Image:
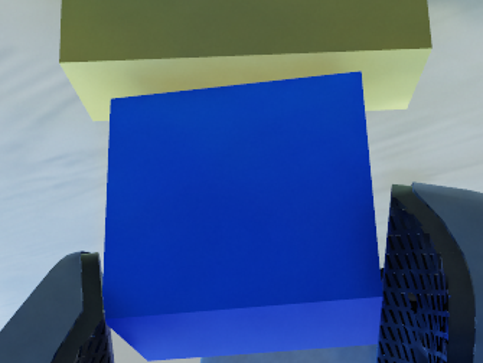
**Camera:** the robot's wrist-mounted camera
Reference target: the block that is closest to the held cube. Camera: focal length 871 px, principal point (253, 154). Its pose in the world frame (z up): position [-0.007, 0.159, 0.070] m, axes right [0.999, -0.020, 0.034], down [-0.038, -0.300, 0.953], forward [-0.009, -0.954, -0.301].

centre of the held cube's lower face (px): (245, 124)
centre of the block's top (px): (247, 88)
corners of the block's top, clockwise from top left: (57, 62), (433, 47), (407, 109), (92, 121)
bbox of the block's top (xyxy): [57, 47, 433, 121]
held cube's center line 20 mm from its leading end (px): (249, 248)
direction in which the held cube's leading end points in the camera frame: [-0.03, -0.91, 0.42]
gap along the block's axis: 5 mm
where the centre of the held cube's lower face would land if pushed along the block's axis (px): (244, 94)
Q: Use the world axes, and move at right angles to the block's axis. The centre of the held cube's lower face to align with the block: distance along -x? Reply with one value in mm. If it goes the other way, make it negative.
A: -1
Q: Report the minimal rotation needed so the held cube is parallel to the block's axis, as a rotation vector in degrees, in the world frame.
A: [7, 0, 0]
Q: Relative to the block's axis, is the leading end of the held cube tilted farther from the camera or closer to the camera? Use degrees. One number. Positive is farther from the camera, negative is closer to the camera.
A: +7.4
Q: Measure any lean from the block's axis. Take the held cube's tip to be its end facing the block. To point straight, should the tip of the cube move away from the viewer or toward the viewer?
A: toward
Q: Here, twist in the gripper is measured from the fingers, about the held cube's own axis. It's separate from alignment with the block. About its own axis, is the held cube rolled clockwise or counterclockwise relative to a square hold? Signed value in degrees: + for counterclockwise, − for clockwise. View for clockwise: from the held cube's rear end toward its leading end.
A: +8.7
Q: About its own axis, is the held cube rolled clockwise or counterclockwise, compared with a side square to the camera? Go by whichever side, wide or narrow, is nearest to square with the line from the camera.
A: counterclockwise
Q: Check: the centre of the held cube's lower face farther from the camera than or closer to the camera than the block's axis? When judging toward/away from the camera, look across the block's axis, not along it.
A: farther
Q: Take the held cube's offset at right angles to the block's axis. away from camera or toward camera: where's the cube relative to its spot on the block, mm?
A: away from camera, 3 mm
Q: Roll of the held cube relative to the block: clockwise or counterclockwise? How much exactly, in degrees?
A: 8.0° counterclockwise
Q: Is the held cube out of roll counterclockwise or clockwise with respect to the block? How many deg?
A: 8.0° counterclockwise
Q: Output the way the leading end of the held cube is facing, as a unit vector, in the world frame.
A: [0.00, -0.13, -0.99]
